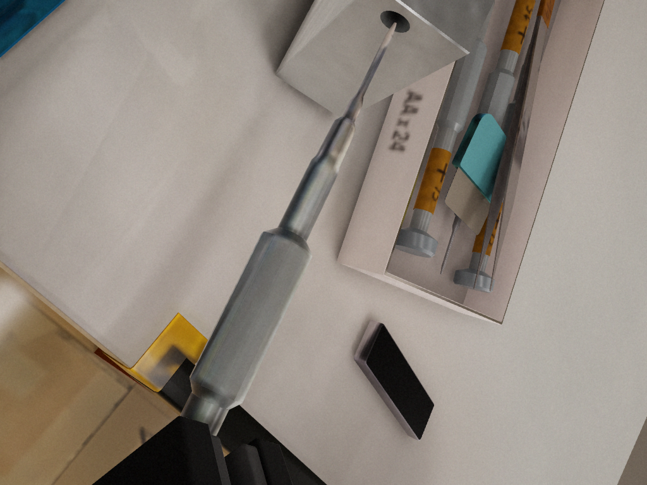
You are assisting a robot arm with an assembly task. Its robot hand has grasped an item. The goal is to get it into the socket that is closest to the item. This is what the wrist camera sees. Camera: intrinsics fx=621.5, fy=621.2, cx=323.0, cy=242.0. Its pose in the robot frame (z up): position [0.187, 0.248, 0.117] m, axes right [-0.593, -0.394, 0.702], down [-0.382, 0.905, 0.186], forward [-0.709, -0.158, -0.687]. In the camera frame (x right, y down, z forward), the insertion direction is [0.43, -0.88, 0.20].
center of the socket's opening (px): (395,21)
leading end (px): (395,23)
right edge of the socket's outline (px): (409,29)
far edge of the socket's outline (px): (391,29)
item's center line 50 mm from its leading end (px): (296,224)
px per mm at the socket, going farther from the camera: 2.5
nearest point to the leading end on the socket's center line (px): (392,26)
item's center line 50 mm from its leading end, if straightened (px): (295,223)
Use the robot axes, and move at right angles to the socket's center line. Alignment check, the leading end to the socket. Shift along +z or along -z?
-z
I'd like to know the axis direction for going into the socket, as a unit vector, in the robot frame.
[-0.06, -1.00, 0.00]
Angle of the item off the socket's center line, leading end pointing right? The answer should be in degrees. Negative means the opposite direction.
0
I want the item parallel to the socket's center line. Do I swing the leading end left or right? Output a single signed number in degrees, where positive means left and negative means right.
0
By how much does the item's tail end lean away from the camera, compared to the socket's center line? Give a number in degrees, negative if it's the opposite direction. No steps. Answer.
0
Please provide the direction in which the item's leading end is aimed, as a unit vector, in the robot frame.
[-0.05, -1.00, 0.00]
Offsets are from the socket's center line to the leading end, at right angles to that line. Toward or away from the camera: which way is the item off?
Toward the camera
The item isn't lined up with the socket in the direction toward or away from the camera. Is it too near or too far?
Too near
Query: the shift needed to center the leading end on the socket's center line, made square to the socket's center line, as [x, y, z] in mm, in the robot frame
[-1.1, 0.1, -1.5]
